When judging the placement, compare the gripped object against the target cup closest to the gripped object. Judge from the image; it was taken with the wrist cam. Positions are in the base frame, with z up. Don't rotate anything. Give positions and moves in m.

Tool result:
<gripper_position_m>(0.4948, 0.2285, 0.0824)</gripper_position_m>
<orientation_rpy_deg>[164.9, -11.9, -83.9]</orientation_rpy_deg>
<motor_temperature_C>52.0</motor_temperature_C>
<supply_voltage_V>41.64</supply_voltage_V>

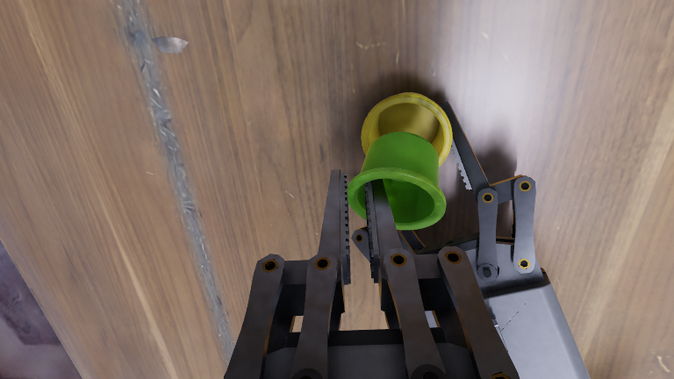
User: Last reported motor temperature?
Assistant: 52.0 C
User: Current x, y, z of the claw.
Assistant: (0.4948, 0.2285, 0.0824)
